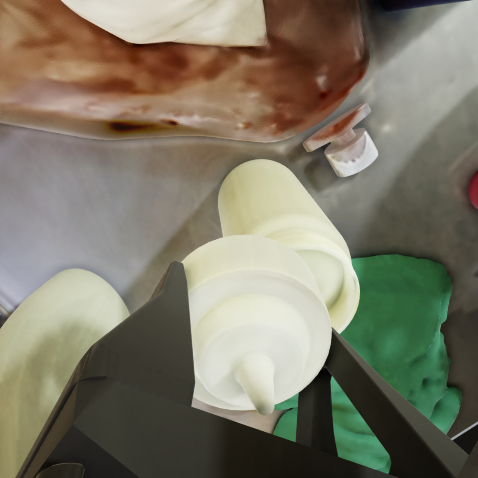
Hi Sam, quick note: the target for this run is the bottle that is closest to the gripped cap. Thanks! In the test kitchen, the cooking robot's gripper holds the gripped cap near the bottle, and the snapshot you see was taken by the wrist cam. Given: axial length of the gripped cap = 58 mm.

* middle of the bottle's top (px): (303, 299)
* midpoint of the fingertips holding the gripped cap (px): (247, 307)
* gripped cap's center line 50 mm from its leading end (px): (259, 404)
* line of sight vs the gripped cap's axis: 32 degrees
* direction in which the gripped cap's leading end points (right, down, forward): [-0.09, -0.41, 0.91]
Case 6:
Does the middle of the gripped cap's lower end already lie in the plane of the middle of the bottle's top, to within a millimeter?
no
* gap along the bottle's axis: 32.1 mm
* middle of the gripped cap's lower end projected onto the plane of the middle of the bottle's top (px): (234, 267)
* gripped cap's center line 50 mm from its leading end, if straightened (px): (258, 395)
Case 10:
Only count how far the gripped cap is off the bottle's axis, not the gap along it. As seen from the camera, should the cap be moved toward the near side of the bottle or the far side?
far
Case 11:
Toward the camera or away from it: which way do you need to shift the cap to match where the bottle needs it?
Away
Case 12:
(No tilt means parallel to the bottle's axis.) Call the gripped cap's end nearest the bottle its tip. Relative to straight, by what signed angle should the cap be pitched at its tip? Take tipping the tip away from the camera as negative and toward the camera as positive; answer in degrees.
-3°
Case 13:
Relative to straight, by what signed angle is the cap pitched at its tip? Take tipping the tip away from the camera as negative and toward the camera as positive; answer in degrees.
+3°
